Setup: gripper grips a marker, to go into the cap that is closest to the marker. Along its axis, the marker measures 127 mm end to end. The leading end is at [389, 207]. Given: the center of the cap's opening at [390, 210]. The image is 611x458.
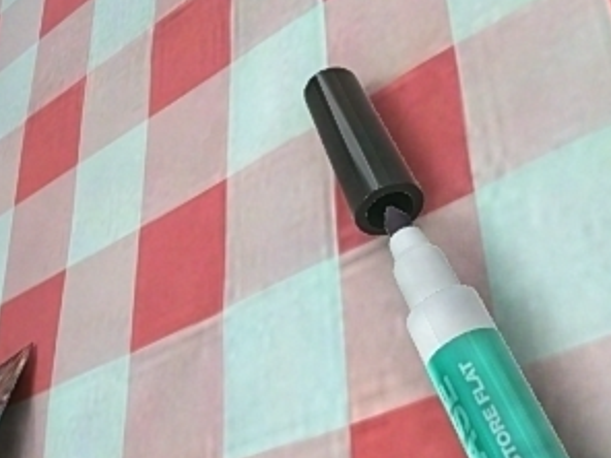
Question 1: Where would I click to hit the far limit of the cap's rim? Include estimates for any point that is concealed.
[397, 224]
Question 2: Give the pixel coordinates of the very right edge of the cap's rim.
[413, 199]
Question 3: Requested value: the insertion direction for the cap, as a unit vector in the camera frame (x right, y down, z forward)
[-0.39, -0.69, 0.60]
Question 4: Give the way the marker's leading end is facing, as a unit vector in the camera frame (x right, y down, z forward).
[-0.43, -0.72, 0.54]
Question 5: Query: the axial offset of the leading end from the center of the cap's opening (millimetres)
7.2 mm
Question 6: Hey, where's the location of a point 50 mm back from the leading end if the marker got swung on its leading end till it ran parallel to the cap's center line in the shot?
[489, 412]
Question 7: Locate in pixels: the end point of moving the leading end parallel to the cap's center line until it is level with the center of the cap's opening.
[377, 184]
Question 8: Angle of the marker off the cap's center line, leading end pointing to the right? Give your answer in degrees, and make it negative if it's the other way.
-1
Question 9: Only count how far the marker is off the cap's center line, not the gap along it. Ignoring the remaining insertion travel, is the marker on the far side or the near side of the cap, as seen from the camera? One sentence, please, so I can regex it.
It is on the near side.
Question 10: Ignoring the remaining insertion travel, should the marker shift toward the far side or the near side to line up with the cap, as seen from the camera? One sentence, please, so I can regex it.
It should shift toward the far side.
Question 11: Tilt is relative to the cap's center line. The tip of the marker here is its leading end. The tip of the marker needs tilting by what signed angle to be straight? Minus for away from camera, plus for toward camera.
-4°
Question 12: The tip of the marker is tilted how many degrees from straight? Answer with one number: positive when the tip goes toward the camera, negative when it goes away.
+4°
